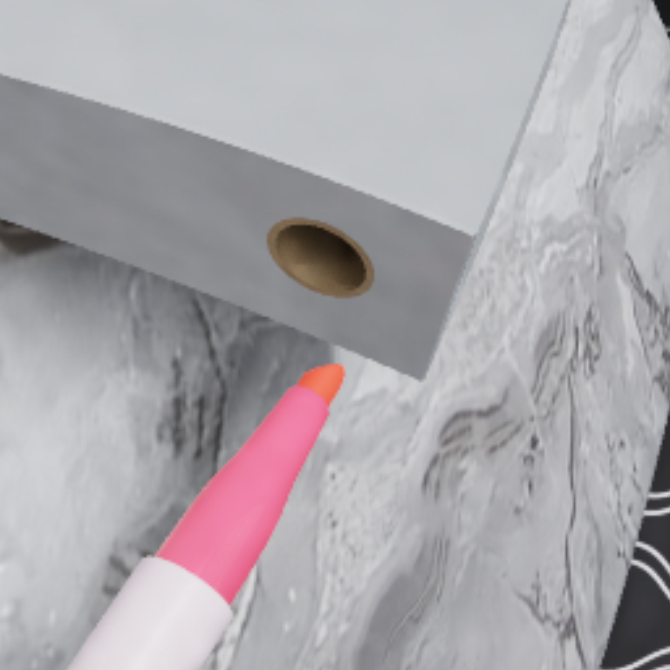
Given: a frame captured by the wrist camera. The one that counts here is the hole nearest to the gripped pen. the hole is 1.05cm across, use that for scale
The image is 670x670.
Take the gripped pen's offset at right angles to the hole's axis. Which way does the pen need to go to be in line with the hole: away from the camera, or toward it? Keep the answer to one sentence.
It needs to go away from the camera.
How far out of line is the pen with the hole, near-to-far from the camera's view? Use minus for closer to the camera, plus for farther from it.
-3 mm
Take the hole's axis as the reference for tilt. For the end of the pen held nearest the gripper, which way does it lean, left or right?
left
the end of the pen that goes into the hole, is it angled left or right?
right
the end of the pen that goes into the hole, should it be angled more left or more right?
left
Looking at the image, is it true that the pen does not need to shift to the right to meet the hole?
Yes
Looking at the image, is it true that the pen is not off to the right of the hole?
No
